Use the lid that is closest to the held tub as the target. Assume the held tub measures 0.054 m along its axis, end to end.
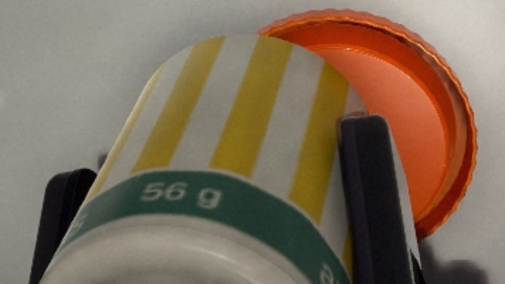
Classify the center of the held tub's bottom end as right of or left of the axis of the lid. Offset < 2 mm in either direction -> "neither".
left

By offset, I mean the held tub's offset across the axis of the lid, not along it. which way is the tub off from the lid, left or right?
left

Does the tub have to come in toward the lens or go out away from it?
in

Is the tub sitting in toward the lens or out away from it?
out

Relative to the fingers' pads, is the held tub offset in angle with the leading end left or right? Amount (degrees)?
left, 1°

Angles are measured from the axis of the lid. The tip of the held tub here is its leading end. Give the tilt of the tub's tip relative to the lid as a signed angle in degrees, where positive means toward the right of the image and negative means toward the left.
+2°

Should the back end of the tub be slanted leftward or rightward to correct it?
It should be slanted rightward.
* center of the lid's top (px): (333, 151)
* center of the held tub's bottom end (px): (251, 152)
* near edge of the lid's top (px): (351, 45)
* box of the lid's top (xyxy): [223, 45, 450, 247]
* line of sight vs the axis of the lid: 29°
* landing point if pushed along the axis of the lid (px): (252, 146)
